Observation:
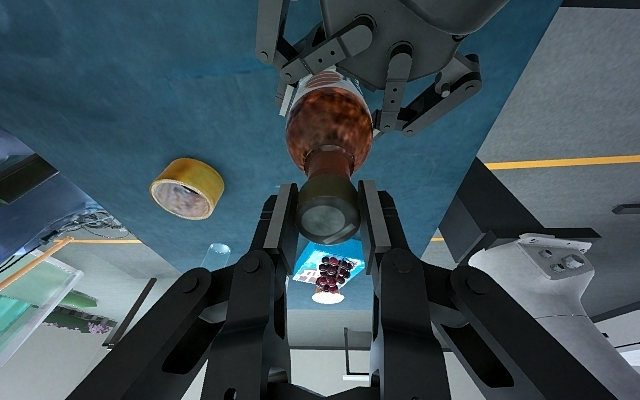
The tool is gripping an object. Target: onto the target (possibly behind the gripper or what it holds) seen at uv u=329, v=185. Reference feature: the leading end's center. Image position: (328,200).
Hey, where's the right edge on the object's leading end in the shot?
(358,200)
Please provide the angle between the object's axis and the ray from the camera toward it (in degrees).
35.2
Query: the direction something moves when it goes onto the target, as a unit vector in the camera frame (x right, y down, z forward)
[0.03, -0.71, 0.71]
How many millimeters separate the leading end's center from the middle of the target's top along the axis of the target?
14.7 mm
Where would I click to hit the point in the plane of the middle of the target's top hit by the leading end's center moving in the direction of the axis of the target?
(328,182)
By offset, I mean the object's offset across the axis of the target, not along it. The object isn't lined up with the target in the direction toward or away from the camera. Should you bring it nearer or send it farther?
Farther
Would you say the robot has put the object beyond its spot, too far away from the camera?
No
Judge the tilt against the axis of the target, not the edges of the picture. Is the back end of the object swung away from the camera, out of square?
No
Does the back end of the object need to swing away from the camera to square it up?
Yes
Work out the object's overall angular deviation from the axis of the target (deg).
10.0
